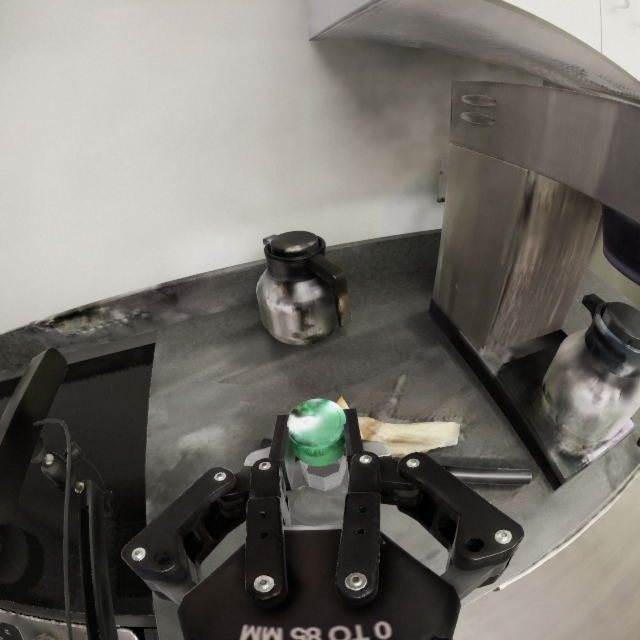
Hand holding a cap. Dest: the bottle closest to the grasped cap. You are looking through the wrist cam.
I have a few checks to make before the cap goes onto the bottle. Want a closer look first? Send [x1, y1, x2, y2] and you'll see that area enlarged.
[270, 410, 380, 520]
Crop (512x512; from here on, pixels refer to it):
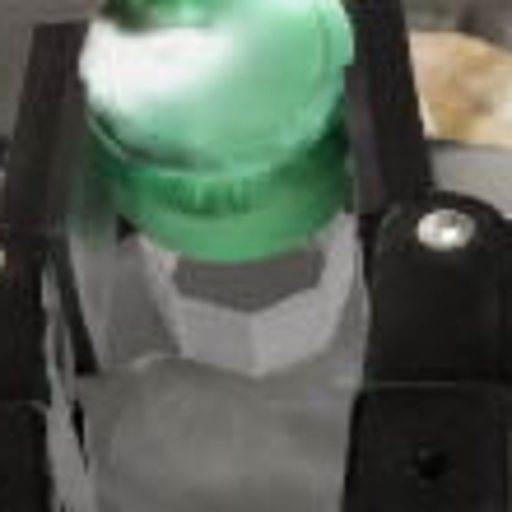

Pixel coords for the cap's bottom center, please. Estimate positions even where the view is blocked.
(234, 149)

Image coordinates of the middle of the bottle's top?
(245, 232)

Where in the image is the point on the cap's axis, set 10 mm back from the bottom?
(223, 103)

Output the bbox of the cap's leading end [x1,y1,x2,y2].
[105, 43, 365, 264]

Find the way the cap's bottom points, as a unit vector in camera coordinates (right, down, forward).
[0.11, 0.79, 0.60]

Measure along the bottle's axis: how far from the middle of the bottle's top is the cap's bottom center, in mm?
10 mm

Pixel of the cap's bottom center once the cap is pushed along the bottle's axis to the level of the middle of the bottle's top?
(238, 190)

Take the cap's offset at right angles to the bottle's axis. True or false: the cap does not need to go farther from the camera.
True

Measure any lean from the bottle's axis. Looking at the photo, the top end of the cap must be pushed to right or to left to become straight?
right

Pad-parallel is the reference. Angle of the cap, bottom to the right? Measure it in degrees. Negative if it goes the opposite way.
0
